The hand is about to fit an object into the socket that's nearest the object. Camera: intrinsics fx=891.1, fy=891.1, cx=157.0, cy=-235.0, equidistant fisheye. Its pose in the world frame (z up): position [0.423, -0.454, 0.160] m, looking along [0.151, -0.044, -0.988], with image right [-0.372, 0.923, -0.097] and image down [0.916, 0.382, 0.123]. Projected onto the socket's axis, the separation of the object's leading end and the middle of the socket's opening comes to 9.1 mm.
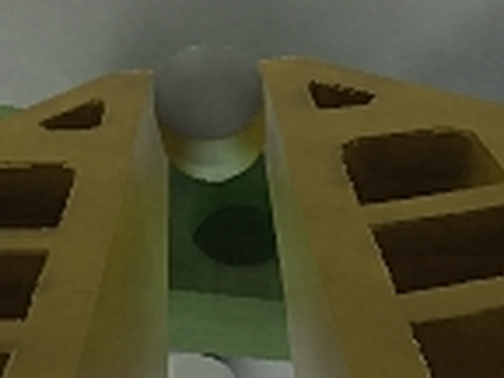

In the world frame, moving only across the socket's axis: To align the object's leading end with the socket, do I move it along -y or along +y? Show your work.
Move right ≈ 3.0 mm, along [-0.39, 0.92, -0.02]
Move farther from the camera ≈ -3.0 mm, along [-0.47, -0.22, -0.86]
y: 3.0 × 0.92 + -3.0 × -0.22 = 3.4 mm
So: +y
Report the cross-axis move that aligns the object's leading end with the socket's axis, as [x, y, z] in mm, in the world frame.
[0.3, 3.4, 2.5]
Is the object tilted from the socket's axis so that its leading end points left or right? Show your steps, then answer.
Leading end at (217, 165)
10 mm back along its center line: (213, 128)
If it were straight, that would be at (217, 125)
The difference has a component of 4.2 px left
At about 9.35 px/mm, that's 4.2 / 9.35 = 0.4 mm
Its rear end leans asin(0.4 / 10) = 2° that way, so its leading end points right
So: Right
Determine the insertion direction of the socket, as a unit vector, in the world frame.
[0.79, 0.33, -0.52]
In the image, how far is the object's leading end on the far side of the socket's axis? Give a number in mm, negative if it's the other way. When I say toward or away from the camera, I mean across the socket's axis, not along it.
3.0
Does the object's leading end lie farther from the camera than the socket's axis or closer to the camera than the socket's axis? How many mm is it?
Farther, 3.0 mm
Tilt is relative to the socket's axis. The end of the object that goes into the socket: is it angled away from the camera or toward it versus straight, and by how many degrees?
Away from the camera, 2°
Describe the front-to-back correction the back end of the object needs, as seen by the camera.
Leaning away from the camera
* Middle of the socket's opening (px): (241, 217)
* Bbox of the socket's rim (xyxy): [187, 170, 295, 266]
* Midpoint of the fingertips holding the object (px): (210, 102)
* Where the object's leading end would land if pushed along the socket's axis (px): (218, 196)
